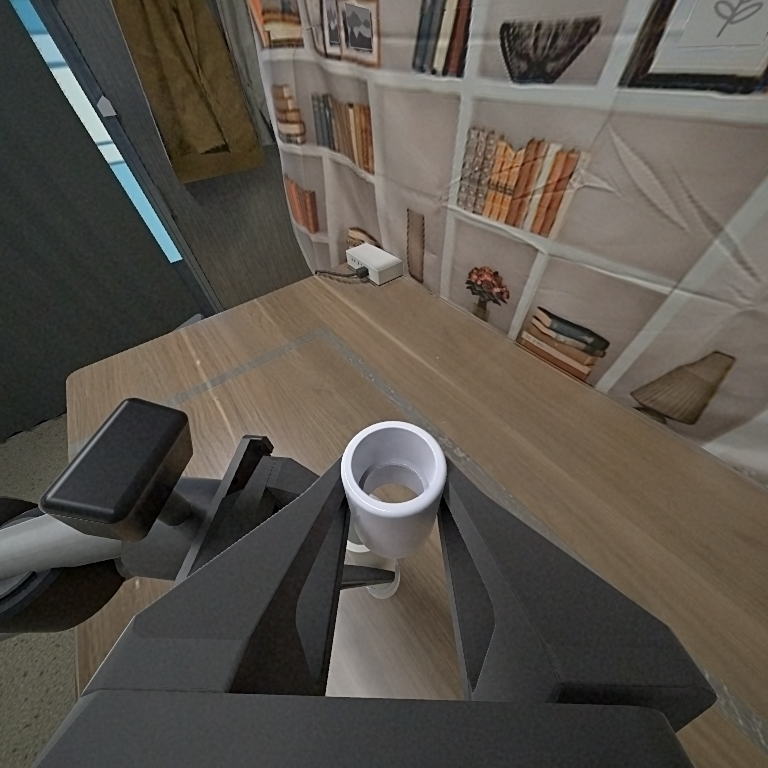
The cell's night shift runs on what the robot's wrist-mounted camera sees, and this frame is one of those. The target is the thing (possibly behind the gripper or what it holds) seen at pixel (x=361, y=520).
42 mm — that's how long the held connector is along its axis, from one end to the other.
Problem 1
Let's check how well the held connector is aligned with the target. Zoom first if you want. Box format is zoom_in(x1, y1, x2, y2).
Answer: zoom_in(290, 420, 470, 600)
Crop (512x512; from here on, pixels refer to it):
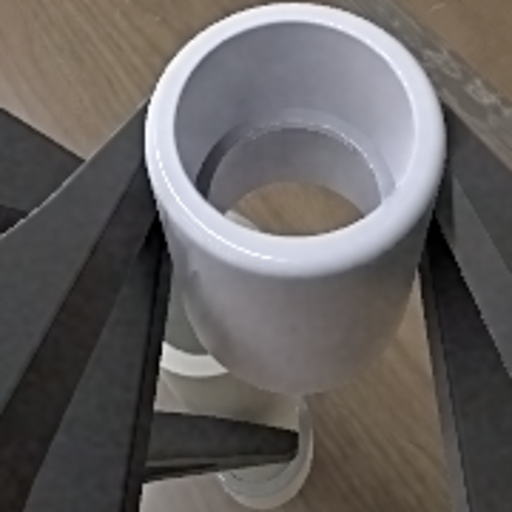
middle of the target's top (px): (204, 287)
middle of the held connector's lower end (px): (294, 267)
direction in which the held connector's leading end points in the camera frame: [0.03, 0.71, 0.71]
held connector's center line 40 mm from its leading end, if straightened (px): (285, 155)
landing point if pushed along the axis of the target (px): (297, 299)
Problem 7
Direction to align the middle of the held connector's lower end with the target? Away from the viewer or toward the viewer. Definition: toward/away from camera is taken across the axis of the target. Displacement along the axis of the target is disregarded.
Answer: away
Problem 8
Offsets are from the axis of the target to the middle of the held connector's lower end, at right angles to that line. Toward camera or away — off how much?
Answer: 6 mm toward the camera.
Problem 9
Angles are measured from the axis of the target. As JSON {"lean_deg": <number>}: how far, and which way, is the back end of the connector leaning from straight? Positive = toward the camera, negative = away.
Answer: {"lean_deg": -4}
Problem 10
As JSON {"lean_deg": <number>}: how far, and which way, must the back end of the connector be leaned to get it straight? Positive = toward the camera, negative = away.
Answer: {"lean_deg": 4}
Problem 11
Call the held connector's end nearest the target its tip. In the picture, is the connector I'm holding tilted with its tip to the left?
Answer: Yes
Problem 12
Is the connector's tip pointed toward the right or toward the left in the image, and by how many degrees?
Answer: Toward the left, 3°
